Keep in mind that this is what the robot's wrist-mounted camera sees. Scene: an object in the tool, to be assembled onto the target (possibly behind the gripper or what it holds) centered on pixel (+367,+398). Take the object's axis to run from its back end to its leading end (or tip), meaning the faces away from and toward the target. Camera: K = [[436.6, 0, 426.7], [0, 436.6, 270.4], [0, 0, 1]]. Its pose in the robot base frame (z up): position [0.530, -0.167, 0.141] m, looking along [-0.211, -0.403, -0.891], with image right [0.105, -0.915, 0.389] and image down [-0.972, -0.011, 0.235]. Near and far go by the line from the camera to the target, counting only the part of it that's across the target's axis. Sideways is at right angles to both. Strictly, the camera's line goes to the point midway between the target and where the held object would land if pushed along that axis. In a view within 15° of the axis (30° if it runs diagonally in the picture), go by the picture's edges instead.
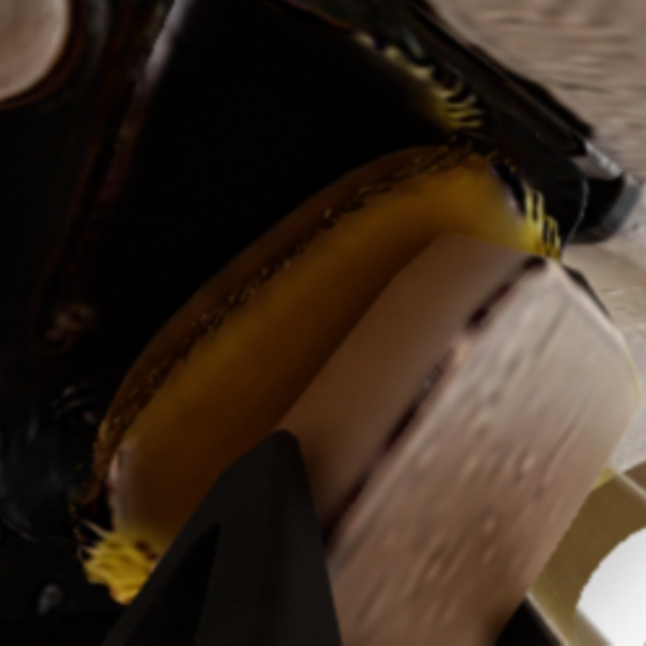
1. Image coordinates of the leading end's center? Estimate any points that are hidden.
(393, 441)
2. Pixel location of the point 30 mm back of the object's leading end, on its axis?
(469, 546)
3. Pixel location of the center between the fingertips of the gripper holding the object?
(370, 507)
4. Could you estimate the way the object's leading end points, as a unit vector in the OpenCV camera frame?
[-0.44, -0.17, 0.88]
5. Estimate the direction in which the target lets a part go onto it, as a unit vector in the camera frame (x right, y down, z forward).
[-0.39, -0.23, 0.89]
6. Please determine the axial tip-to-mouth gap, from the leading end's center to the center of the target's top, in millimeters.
5.7 mm
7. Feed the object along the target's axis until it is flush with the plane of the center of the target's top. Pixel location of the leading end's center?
(385, 426)
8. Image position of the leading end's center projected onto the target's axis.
(374, 412)
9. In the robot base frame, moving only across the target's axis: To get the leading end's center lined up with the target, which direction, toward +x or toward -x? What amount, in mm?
+x, 7.3 mm
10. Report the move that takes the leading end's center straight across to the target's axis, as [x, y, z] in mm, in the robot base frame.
[7.3, 4.6, 0.0]
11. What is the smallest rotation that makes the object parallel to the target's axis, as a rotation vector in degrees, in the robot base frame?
[-3, -4, 0]
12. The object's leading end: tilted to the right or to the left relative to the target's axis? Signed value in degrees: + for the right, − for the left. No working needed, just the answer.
-4
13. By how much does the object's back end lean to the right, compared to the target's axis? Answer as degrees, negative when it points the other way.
4
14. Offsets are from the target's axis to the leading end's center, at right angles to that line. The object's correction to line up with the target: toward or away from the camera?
Toward
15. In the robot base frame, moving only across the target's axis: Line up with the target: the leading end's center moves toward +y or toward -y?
+y
